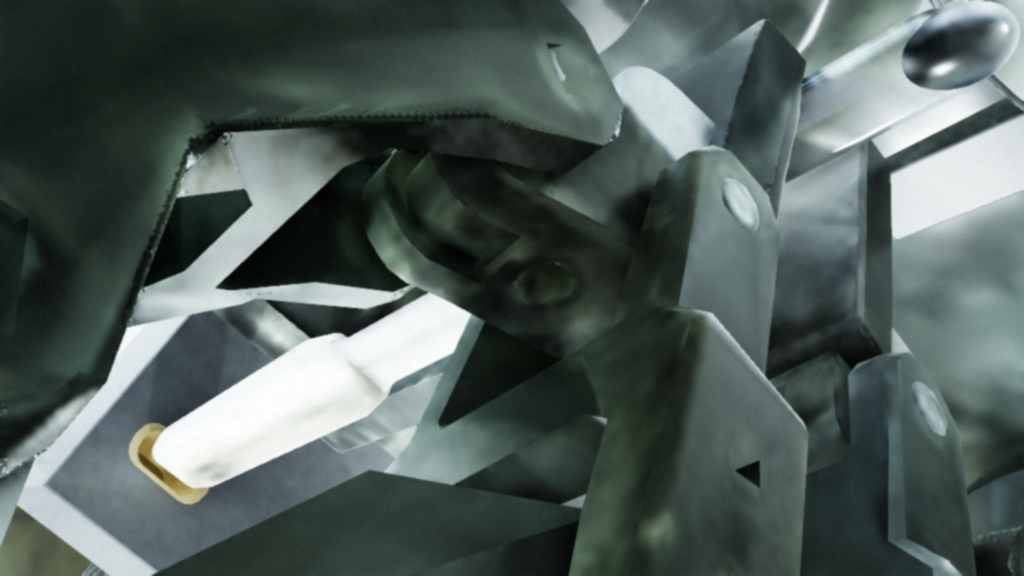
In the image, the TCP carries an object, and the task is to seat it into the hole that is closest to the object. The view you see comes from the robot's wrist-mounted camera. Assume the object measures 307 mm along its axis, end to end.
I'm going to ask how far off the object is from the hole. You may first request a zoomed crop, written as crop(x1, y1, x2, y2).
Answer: crop(120, 336, 360, 576)
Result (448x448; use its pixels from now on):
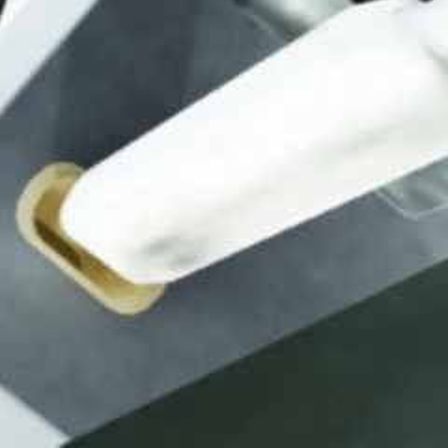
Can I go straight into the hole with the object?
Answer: Not yet. Tilt the object's back end 9 degrees down in the image and 4 degrees away from the camera, pivoting on its leading end. Then guide it straight in.
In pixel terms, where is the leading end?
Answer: [108, 238]
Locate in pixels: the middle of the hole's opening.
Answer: [97, 238]
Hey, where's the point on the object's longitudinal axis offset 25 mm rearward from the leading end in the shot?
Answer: [178, 200]
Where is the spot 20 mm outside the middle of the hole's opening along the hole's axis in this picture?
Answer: [162, 229]
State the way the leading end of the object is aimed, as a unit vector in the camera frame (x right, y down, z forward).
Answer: [-0.61, 0.33, 0.72]
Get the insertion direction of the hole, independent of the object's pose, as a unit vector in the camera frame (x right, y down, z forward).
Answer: [-0.69, 0.19, 0.70]
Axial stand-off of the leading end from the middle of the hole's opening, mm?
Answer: 4 mm
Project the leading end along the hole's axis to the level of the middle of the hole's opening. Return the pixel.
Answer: [97, 239]
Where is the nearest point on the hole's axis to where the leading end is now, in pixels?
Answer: [108, 237]
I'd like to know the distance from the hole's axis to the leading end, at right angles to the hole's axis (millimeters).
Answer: 0
